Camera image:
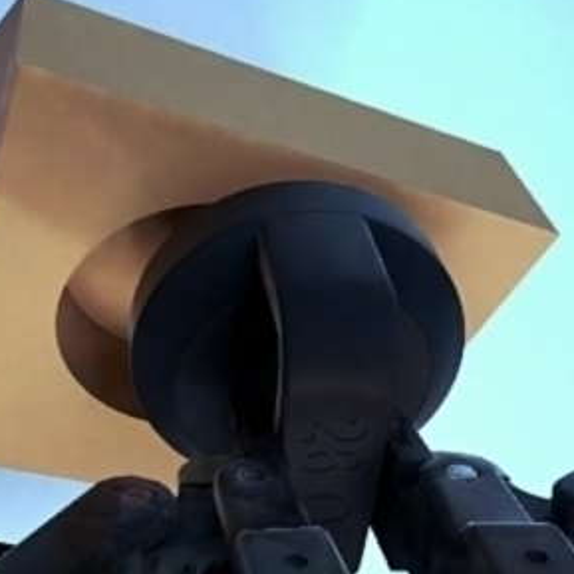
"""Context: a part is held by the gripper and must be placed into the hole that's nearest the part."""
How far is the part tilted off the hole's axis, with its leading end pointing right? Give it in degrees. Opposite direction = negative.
1.2
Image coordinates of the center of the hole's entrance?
[203, 328]
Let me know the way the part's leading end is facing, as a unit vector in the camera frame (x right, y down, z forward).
[-0.02, -0.60, 0.80]
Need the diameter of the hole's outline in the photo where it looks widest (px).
296 px
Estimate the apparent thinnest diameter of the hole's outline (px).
220 px
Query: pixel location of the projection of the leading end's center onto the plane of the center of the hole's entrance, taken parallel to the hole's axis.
[278, 294]
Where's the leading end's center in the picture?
[286, 327]
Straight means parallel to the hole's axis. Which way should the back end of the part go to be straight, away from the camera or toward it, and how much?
Away from the camera, 8.3 degrees.
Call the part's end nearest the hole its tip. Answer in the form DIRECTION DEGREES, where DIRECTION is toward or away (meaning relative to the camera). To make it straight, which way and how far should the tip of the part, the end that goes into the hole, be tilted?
toward 8.3
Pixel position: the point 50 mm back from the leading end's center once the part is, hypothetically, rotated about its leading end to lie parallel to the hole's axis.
[331, 496]
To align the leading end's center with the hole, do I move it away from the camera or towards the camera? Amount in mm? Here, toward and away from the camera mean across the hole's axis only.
Away, 6.1 mm
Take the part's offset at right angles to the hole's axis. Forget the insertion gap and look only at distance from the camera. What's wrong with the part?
Too close to the camera.
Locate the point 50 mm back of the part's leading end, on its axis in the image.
[323, 473]
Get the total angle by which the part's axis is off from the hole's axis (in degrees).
8.4°
